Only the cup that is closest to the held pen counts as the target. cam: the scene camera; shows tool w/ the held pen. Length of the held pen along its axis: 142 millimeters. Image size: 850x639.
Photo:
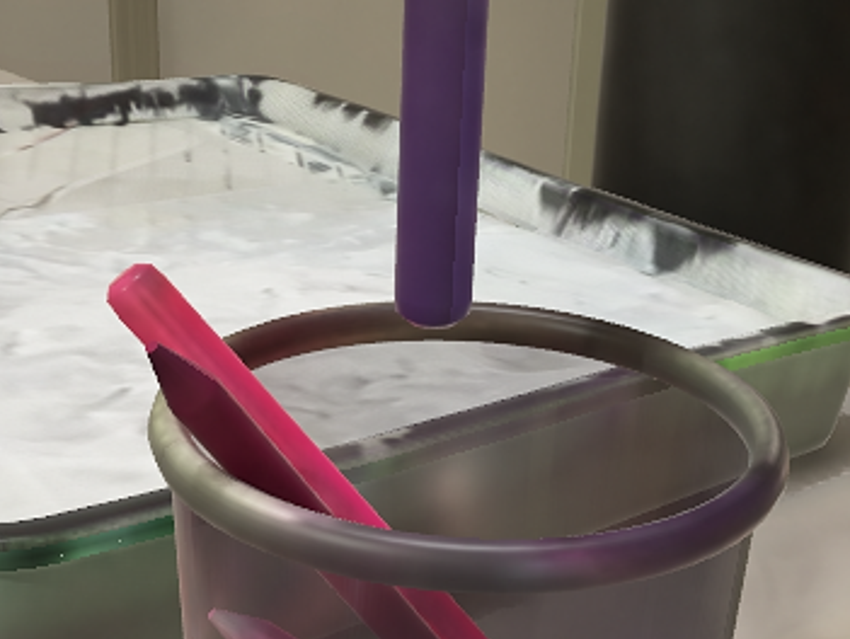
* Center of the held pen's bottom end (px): [431, 321]
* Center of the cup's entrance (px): [475, 401]
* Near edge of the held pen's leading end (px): [430, 333]
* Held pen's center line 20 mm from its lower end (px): [438, 186]
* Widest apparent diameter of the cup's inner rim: 580 px
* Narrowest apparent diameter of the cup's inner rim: 223 px
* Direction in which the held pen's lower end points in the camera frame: [-0.08, 0.91, 0.41]
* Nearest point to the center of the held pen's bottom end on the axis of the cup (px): [479, 332]
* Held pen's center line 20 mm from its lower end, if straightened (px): [437, 185]
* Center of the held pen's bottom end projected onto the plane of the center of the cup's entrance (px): [428, 389]
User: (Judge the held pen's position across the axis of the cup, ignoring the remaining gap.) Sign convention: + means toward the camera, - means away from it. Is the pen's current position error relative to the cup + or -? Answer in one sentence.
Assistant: The error is -.
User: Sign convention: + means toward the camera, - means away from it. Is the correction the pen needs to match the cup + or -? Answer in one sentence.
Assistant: The correction is +.
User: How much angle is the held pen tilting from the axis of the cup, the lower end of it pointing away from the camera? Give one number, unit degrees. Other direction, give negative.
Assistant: 0
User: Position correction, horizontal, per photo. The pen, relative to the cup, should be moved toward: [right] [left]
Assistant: Right
